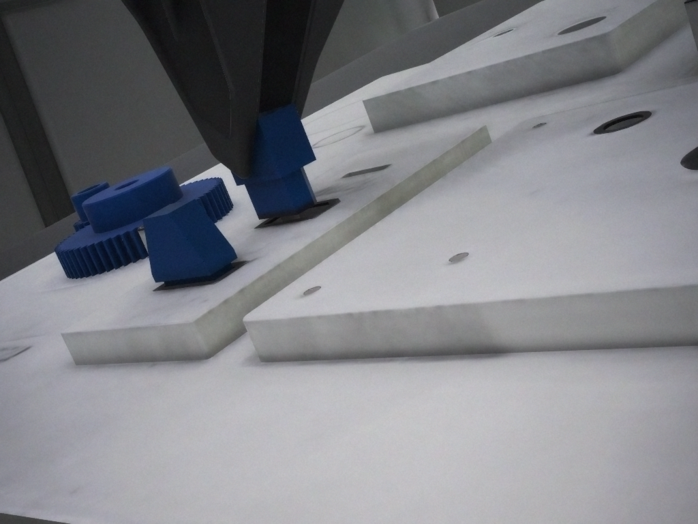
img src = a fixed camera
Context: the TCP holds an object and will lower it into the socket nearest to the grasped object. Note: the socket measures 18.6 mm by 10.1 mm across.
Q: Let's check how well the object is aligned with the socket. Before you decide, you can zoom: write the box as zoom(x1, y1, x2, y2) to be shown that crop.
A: zoom(210, 70, 390, 250)
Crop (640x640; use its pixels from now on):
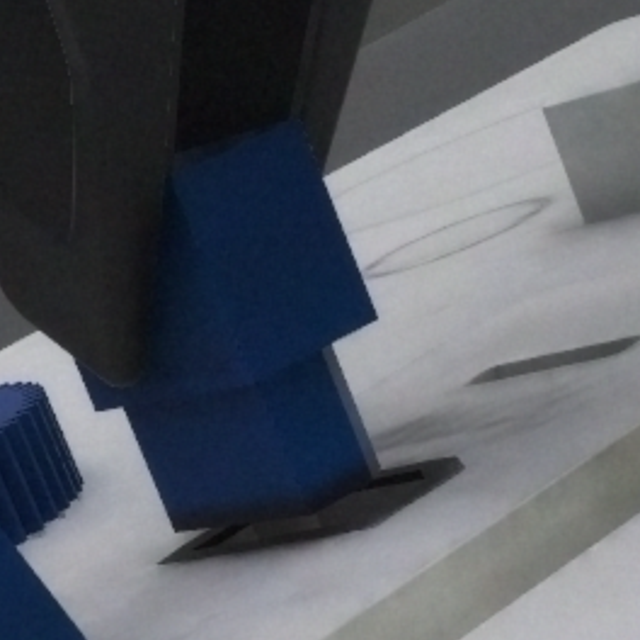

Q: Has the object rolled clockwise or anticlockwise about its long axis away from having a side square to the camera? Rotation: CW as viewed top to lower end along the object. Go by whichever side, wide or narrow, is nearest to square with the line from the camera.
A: Anticlockwise

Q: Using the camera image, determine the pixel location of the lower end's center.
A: [288, 498]

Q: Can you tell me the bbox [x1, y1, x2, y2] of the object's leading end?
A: [175, 468, 379, 532]

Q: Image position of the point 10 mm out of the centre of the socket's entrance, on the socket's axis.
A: [267, 378]

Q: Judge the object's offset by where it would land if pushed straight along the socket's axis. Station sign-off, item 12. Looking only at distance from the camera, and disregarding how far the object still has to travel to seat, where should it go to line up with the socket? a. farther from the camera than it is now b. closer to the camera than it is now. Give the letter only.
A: a

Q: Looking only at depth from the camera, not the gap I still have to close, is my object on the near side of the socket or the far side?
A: It's on the near side.

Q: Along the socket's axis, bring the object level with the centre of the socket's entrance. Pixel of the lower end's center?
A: [297, 522]

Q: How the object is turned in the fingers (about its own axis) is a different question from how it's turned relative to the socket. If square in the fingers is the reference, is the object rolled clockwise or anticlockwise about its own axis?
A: Clockwise

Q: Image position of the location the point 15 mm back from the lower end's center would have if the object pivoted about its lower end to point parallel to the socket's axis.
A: [208, 302]

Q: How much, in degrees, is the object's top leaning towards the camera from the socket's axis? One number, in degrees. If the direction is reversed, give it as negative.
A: -1

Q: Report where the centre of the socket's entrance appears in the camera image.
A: [320, 507]

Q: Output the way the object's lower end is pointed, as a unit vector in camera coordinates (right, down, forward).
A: [0.36, 0.90, 0.23]

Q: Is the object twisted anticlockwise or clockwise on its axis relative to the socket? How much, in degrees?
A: 10° clockwise

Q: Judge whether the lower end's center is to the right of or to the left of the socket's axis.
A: Left

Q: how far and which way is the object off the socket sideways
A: 1.8 mm left

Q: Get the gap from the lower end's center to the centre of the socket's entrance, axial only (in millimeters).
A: 1.8
